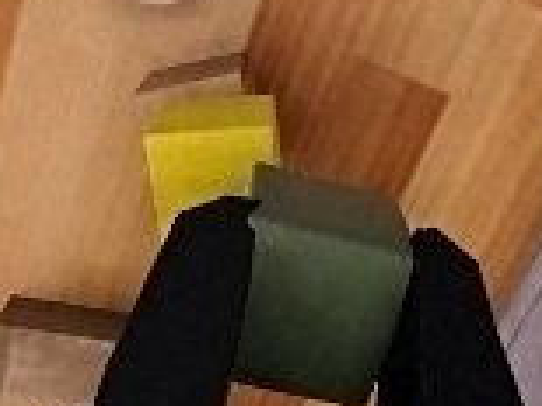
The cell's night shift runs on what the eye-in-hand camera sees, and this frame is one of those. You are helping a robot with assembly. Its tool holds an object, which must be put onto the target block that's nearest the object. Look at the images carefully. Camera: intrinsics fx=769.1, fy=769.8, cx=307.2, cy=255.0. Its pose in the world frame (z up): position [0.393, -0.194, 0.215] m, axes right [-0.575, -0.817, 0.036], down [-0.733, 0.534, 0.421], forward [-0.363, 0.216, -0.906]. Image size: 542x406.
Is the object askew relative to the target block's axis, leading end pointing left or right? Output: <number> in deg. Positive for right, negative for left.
0
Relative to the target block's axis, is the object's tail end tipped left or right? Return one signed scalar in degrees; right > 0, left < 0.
0
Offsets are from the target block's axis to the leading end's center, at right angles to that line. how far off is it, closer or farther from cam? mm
closer, 2.0 mm
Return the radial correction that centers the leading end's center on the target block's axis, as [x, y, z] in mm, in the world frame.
[10.3, 15.3, 0.0]
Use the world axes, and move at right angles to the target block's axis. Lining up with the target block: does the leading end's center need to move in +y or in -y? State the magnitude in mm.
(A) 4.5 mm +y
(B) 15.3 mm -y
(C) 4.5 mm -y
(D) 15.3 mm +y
D
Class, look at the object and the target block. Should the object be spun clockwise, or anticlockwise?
anticlockwise
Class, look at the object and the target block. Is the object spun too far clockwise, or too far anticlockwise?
clockwise
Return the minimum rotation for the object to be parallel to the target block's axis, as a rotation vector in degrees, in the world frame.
[0, 0, 0]
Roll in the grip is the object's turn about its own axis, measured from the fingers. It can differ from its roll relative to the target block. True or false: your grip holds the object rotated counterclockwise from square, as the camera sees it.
False
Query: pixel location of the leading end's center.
[305, 247]
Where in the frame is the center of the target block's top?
[216, 192]
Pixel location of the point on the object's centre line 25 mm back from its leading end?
[309, 314]
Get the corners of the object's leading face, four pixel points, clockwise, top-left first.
[254, 156], [399, 195], [351, 329], [216, 297]
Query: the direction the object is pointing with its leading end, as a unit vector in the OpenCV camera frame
[-0.03, -0.42, 0.91]
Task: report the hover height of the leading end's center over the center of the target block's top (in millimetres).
30.7 mm
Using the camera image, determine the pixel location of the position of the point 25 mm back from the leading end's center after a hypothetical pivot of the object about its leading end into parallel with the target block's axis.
[311, 315]
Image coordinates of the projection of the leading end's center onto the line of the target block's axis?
[204, 251]
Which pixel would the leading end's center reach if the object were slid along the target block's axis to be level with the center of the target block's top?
[300, 189]
